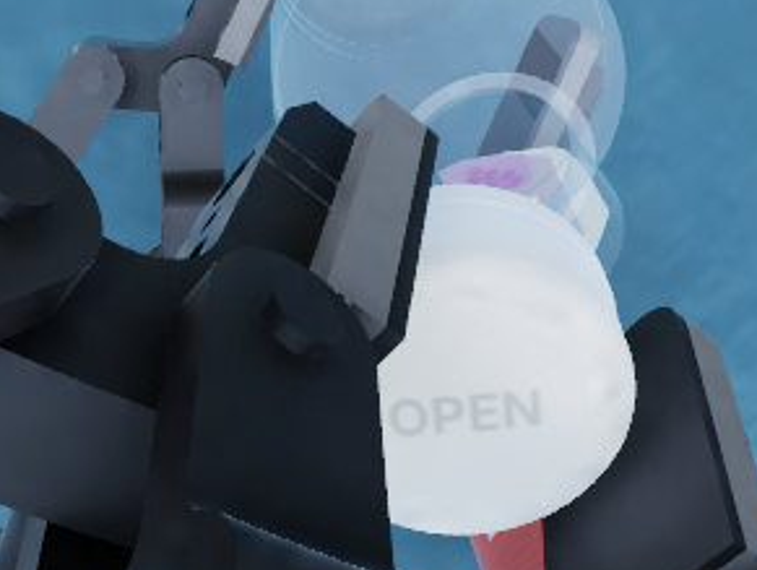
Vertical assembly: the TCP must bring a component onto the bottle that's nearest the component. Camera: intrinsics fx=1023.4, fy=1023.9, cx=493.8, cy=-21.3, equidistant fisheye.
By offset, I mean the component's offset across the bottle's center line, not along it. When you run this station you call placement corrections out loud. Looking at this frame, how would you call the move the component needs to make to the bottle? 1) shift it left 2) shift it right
2

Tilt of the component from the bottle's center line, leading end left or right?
Right

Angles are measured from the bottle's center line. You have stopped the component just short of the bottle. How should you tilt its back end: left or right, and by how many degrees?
Right, 6°

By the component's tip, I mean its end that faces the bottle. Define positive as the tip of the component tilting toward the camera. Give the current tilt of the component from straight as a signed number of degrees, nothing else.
-9

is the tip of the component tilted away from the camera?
yes

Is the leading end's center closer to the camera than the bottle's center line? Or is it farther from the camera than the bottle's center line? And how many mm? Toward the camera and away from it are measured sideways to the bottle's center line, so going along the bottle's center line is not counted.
Closer, 5 mm
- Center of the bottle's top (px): (495, 176)
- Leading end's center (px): (458, 325)
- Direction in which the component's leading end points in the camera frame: [-0.07, -0.17, 0.98]
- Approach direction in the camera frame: [-0.22, -0.27, 0.94]
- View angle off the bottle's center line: 30°
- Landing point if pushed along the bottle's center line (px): (410, 178)
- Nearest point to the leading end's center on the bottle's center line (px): (565, 318)
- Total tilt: 11°
